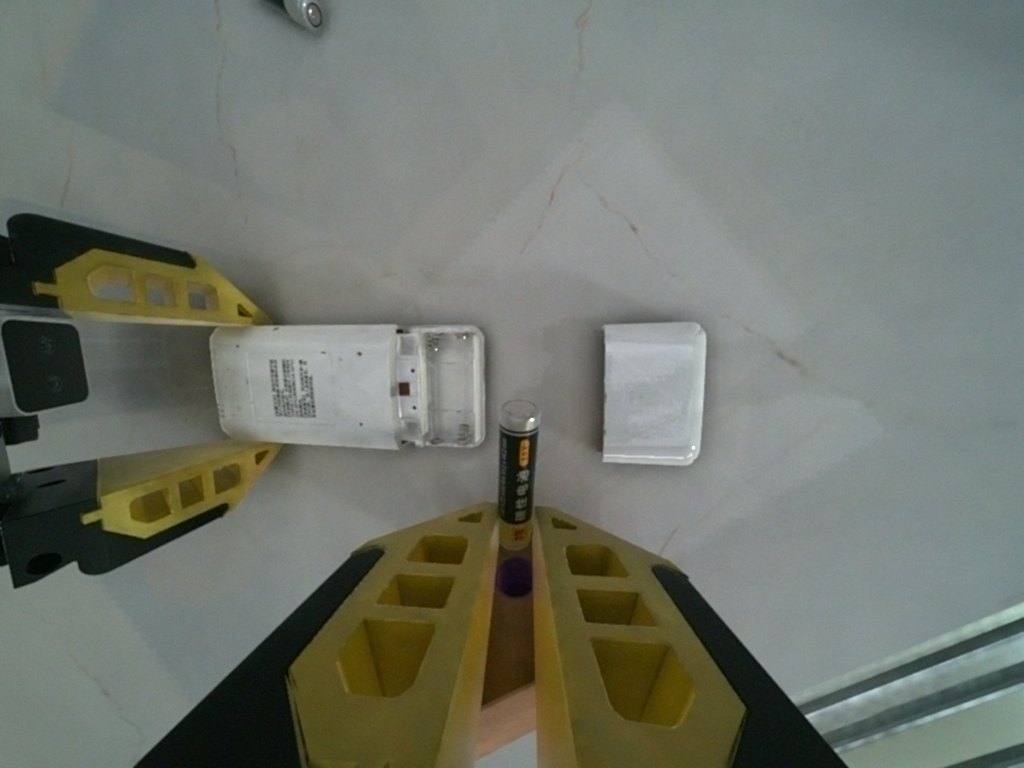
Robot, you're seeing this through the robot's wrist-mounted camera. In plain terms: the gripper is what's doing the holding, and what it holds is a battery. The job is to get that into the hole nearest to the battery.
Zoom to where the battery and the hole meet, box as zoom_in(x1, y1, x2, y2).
zoom_in(440, 450, 650, 660)
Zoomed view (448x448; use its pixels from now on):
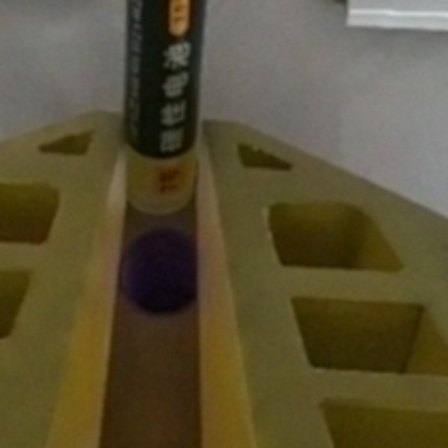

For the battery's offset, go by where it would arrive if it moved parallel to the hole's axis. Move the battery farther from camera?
No

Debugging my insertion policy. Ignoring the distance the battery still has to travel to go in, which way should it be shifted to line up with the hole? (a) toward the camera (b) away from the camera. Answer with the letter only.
a

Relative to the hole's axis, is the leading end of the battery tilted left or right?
Left

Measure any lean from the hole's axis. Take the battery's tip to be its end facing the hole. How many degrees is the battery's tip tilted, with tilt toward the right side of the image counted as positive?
-7°

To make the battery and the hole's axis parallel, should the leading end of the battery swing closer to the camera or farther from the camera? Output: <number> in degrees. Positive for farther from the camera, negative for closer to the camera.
4

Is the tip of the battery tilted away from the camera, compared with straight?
No
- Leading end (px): [157, 189]
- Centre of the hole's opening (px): [162, 270]
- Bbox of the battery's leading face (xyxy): [122, 160, 192, 222]
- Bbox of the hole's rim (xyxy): [122, 230, 202, 314]
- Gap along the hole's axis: 16.3 mm
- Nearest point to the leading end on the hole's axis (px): [153, 201]
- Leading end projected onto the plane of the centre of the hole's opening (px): [165, 258]
